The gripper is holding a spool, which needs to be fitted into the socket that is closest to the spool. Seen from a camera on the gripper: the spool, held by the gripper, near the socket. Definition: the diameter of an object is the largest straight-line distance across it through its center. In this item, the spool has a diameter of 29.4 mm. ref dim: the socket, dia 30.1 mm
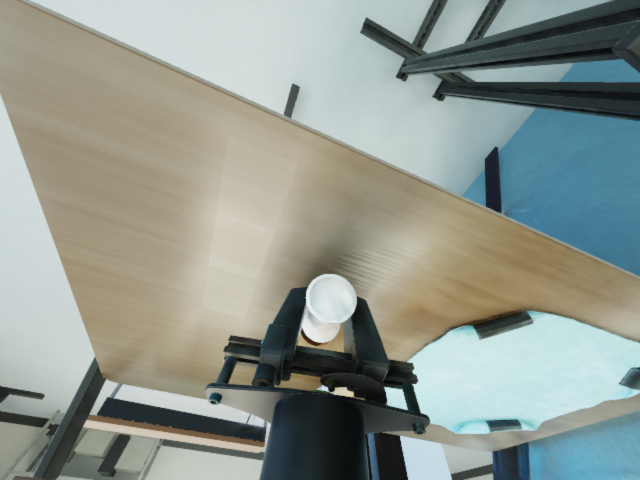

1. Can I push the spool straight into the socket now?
No. Swing the spool's tail end 3 degrees to the right and 10 degrees toward the bottom of the picture, pivoting on its leading end. Move the spool 0.9 mm to the left and 1.8 mm toward the bottom of the picture. Then push it straight in.

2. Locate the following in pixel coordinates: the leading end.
(321, 321)

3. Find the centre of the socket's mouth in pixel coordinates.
(318, 324)

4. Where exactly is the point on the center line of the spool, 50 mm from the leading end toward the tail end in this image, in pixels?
(331, 298)

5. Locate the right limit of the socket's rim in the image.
(337, 325)

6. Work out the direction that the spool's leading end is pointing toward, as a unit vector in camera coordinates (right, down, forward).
[-0.11, 0.57, 0.81]

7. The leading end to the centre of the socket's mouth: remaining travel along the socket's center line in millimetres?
Can't tell exactly from nearly end-on: roughly 0 to 15 mm. A look from the side would help.

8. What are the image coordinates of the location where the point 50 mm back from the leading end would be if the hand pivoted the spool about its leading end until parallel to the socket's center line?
(336, 313)

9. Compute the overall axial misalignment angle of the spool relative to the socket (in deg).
10 degrees
